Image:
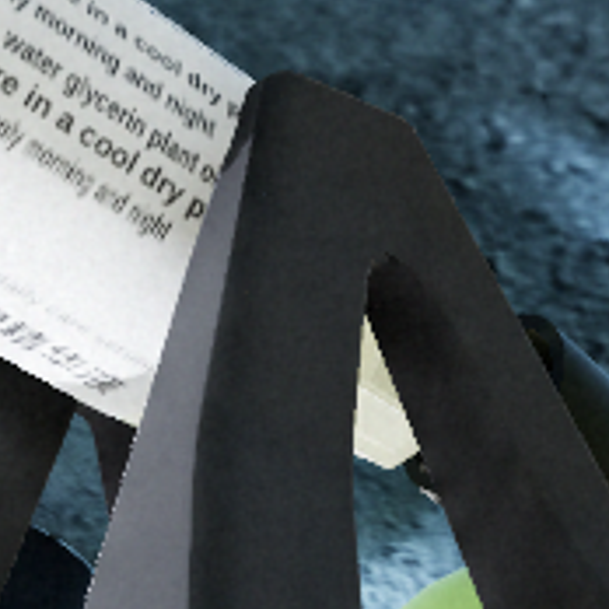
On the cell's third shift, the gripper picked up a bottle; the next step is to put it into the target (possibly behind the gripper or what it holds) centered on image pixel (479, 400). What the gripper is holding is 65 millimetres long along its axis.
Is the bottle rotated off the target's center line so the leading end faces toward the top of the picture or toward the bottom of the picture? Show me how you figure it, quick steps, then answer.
Leading end at x=406, y=390
30 mm back along its center line: x=130, y=214
If it were straight, that would be at x=146, y=171
The difference has a component of 42.5 px toward the bottom of the picture
At about 13.04 px/mm, that's 42.5 / 13.04 = 3.3 mm
Its rear end leans asin(3.3 / 30) = 6° that way, so its leading end points toward the top of the picture
Answer: Up
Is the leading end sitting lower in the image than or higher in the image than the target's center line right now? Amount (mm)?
Lower, 3.4 mm
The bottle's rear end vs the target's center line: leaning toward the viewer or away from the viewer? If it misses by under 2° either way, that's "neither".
Toward
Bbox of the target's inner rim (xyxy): [411, 326, 552, 479]
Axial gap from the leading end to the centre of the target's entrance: 6.3 mm
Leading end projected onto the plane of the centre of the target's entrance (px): x=455, y=432
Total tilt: 9°
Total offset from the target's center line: 3.4 mm
